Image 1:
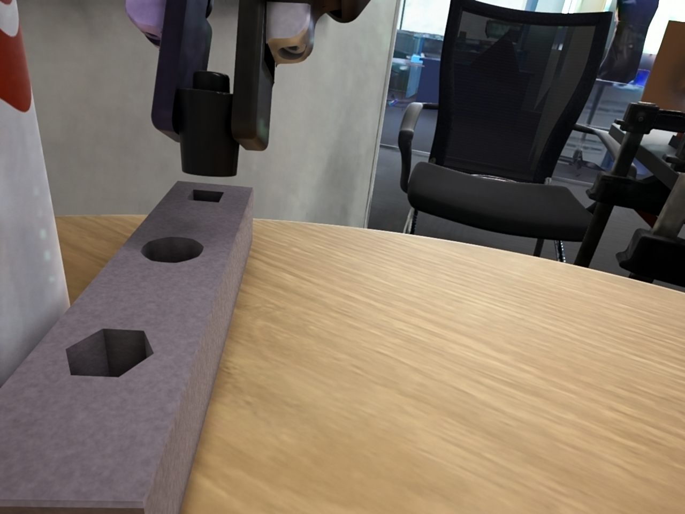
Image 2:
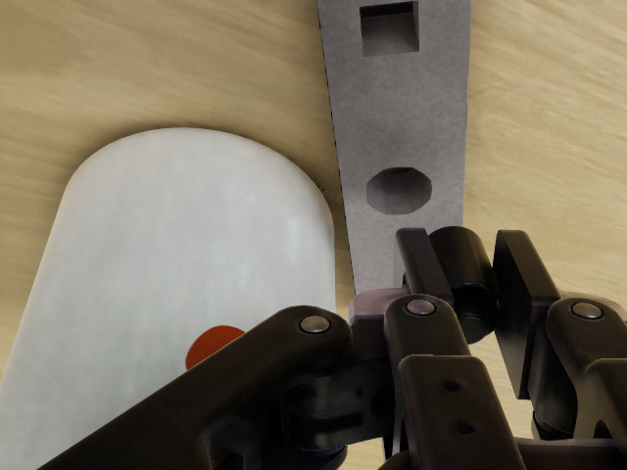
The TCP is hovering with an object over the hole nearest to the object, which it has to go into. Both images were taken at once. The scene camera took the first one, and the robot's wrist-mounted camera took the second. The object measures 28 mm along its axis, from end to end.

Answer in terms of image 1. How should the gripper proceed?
Swing the object's rear end 2° left and 11° towards the camera, pivoting on its leading end. Move the object 11 mm left. Then slide it straight in.
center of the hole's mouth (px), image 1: (172, 249)
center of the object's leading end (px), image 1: (209, 173)
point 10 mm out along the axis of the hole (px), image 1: (171, 219)
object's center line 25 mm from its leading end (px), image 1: (211, 84)
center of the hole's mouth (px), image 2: (398, 191)
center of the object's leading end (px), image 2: (451, 250)
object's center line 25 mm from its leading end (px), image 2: (464, 321)
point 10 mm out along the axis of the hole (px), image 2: (401, 218)
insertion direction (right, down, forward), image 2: [0.00, -0.74, 0.68]
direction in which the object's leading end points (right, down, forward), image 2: [0.03, -0.60, 0.80]
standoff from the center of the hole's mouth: 25 mm
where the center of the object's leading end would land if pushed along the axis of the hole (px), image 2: (439, 181)
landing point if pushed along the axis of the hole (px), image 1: (210, 248)
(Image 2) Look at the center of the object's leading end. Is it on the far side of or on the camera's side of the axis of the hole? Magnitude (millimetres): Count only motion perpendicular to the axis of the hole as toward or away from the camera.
camera's side, 2 mm
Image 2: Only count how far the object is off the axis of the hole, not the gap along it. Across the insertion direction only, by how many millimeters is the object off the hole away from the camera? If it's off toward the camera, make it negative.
-2 mm
